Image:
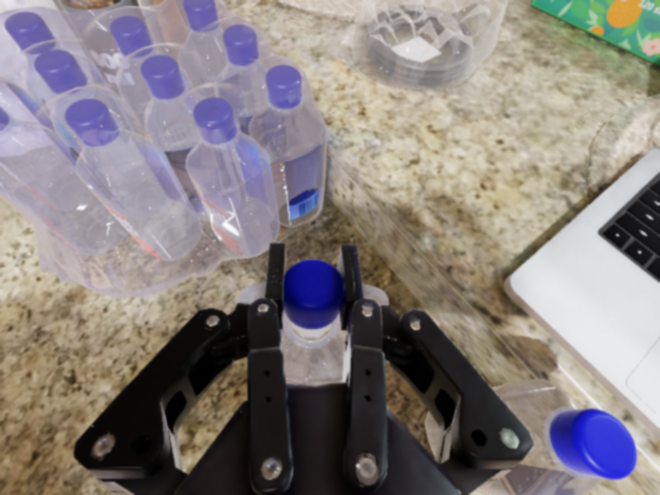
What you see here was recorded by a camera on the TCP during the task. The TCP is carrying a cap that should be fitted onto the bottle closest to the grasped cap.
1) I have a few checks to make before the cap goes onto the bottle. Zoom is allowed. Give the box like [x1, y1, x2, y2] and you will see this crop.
[260, 250, 370, 360]
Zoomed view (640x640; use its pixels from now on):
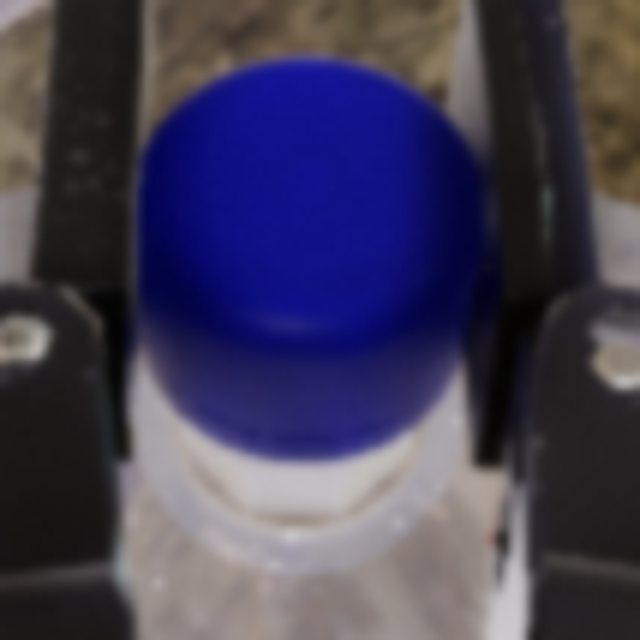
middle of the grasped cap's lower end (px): (303, 314)
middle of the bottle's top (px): (298, 346)
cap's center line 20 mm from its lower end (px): (310, 181)
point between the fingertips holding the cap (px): (303, 53)
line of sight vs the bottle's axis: 18 deg
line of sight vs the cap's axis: 32 deg
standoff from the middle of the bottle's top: 8.2 mm
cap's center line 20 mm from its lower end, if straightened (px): (304, 233)
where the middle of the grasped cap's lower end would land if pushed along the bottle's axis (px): (302, 343)
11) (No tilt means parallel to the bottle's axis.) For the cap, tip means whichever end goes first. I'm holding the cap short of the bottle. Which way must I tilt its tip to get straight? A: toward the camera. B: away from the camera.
B
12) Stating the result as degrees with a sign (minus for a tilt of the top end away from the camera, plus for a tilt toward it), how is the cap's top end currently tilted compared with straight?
-13°
